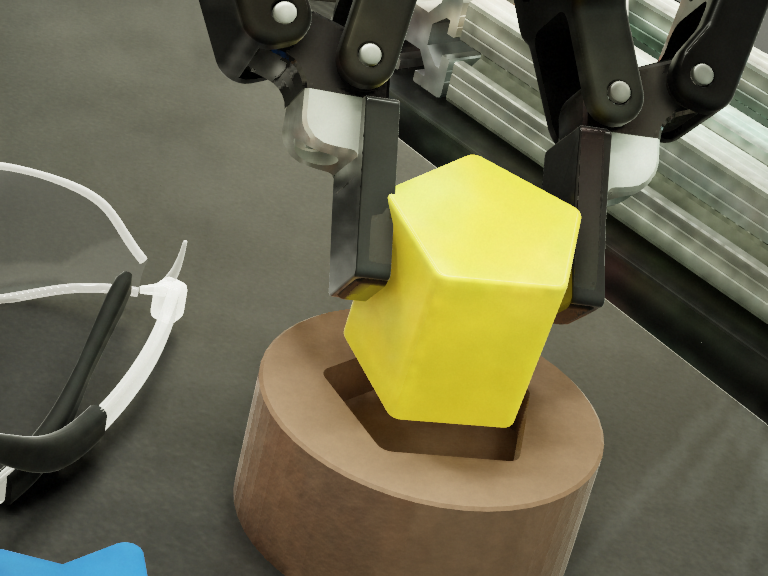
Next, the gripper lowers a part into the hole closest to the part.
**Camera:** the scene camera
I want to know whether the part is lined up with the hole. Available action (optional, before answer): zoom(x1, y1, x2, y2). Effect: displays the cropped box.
zoom(210, 156, 630, 576)
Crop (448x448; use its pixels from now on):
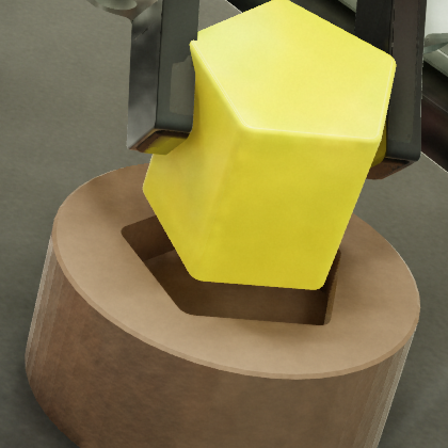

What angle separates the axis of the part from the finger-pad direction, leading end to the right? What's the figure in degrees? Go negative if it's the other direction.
2

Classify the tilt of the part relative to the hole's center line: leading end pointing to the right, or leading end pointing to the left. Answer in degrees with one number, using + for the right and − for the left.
-3

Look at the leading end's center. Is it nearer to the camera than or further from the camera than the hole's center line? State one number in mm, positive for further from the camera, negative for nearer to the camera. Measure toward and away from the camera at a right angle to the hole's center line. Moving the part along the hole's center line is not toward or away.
2

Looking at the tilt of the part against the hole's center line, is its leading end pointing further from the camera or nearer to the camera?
Further

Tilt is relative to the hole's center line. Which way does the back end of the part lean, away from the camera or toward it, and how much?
Toward the camera, 12 degrees.
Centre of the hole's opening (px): x=238, y=260
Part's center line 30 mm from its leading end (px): x=285, y=108
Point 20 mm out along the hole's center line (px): x=261, y=175
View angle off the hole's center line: 58°
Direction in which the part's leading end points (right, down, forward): [-0.23, 0.72, 0.65]
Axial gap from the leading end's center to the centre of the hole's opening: 8 mm
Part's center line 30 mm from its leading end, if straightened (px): x=281, y=88
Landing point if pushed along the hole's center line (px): x=236, y=253
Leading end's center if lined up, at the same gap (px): x=247, y=227
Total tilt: 12°
